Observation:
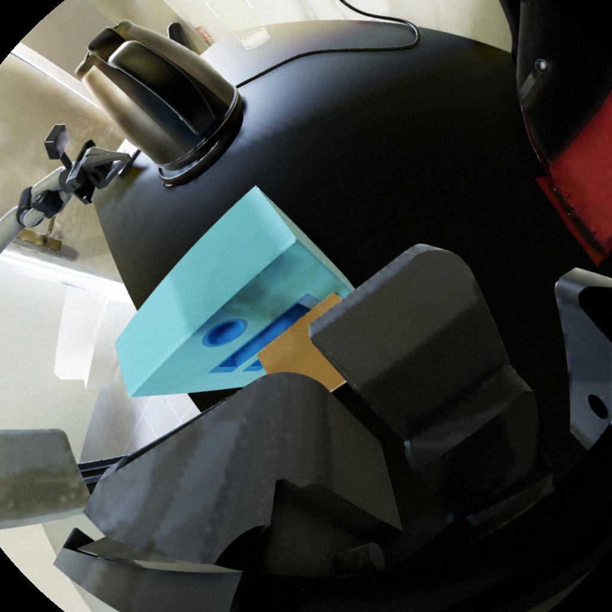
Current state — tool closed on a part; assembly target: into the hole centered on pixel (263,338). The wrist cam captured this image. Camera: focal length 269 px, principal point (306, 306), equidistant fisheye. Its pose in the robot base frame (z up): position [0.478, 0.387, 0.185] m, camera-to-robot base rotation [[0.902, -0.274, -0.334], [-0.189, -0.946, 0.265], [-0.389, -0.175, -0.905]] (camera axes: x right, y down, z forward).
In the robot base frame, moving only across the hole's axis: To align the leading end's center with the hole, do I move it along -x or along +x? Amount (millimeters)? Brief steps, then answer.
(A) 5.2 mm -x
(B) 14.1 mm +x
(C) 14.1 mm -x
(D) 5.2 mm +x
Move right ≈ -17.1 mm, along [0.87, 0.34, -0.36]
Move farther from the camera ≈ -2.2 mm, along [-0.34, -0.13, -0.93]
x: -17.1 × 0.87 + -2.2 × -0.34 = -14.1 mm
Answer: C

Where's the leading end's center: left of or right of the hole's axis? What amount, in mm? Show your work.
Leading end at (297, 326), hole at (263, 338)
Gap along the axis ≈ 2.5 mm
Pushed straight in, it lands at (295, 322)
Its miss has a component of 36.2 px right
Scale that way ≈ 2.12 px/mm
Offset = 36.2 / 2.12 = 17.1 mm
Answer: Right, 17.1 mm

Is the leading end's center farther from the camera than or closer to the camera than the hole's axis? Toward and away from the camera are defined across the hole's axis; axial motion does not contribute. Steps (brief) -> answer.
Leading end at (297, 326), hole at (263, 338)
Gap along the axis ≈ 2.5 mm
Pushed straight in, it lands at (295, 322)
Its miss has a component of 1.6 px farther from the camera
Scale that way ≈ 0.73 px/mm
Offset = 1.6 / 0.73 = 2.2 mm
Answer: Farther

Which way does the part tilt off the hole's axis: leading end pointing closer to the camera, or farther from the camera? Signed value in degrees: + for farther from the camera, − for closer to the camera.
0

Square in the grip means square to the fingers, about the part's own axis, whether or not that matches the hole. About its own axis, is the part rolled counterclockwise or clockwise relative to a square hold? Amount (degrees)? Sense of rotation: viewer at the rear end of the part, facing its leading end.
Counterclockwise, 2°

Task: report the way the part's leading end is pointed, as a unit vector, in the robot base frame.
[-0.38, 0.93, 0.00]

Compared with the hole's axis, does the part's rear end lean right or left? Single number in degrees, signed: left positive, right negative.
0

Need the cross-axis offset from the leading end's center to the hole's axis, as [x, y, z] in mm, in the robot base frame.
[-14.0, -5.6, 8.3]

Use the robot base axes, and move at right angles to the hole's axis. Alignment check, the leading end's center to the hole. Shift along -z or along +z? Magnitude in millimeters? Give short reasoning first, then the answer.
Move right ≈ -17.1 mm, along [0.87, 0.34, -0.36]
Move farther from the camera ≈ -2.2 mm, along [-0.34, -0.13, -0.93]
z: -17.1 × -0.36 + -2.2 × -0.93 = 8.2 mm
Answer: +z, 8.2 mm
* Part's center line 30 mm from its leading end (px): (332, 379)
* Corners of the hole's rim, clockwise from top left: (217, 366), (297, 302), (311, 308), (237, 366)
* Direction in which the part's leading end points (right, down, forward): [-0.52, -0.77, 0.37]
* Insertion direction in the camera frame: [-0.51, -0.78, 0.37]
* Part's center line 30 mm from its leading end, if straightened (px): (331, 380)
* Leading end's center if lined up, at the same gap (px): (265, 343)
